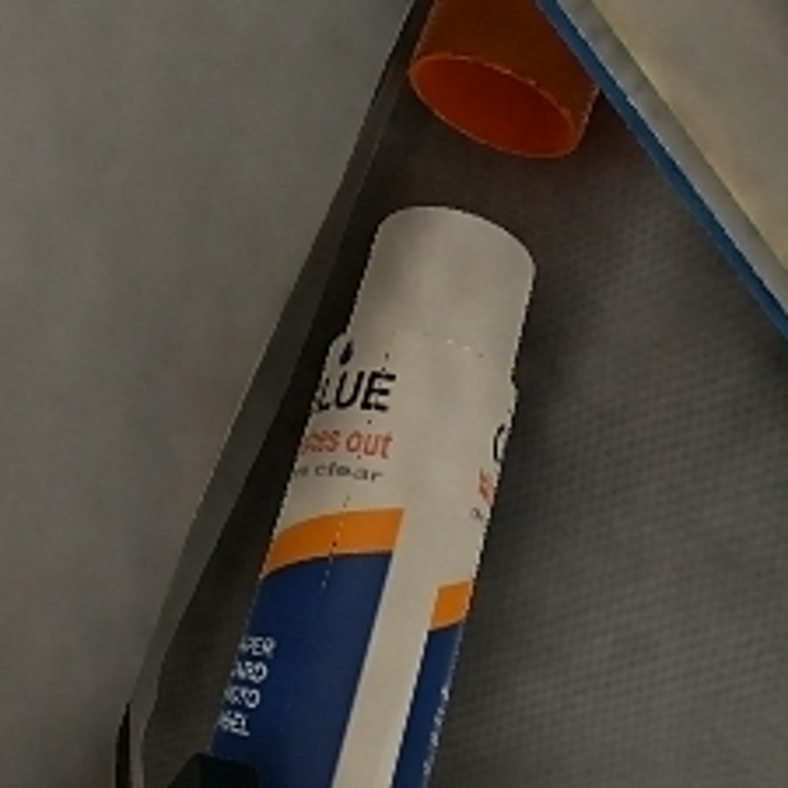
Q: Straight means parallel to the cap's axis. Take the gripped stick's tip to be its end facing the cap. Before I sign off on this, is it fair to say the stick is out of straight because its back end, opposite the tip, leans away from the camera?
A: No
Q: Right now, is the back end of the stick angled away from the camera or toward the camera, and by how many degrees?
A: Toward the camera, 17 degrees
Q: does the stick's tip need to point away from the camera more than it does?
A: no
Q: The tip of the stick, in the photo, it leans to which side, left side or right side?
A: left
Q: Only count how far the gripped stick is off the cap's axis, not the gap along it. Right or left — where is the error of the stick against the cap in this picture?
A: Right
